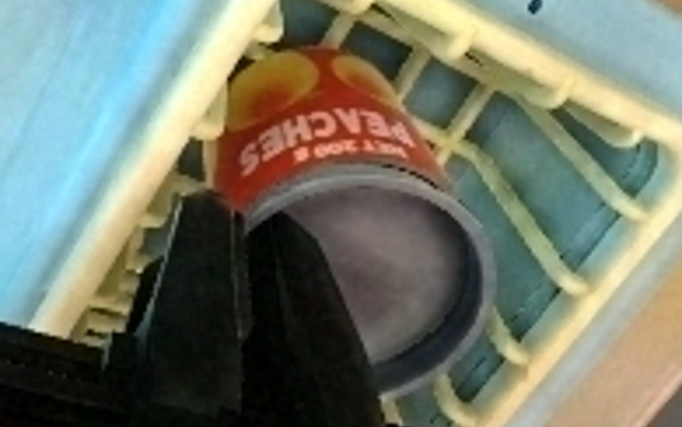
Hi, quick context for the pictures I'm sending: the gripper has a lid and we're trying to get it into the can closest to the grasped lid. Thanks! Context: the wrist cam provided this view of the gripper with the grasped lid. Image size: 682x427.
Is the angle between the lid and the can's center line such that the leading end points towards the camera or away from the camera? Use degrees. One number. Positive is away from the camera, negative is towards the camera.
1
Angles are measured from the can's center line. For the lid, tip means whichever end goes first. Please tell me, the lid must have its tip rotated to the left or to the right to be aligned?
To the left.
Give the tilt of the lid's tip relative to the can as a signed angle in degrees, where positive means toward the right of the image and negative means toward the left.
+4°
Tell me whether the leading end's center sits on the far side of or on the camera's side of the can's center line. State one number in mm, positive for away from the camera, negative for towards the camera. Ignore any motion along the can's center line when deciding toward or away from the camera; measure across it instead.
-3.0
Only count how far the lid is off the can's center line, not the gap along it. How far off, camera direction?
3.0 mm too close to the camera.
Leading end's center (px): [344, 271]
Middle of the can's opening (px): [346, 270]
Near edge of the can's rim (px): [315, 170]
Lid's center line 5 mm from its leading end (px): [348, 288]
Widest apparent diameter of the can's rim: 254 px
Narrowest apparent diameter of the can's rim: 194 px
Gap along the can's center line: 3.2 mm
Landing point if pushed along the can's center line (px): [341, 261]
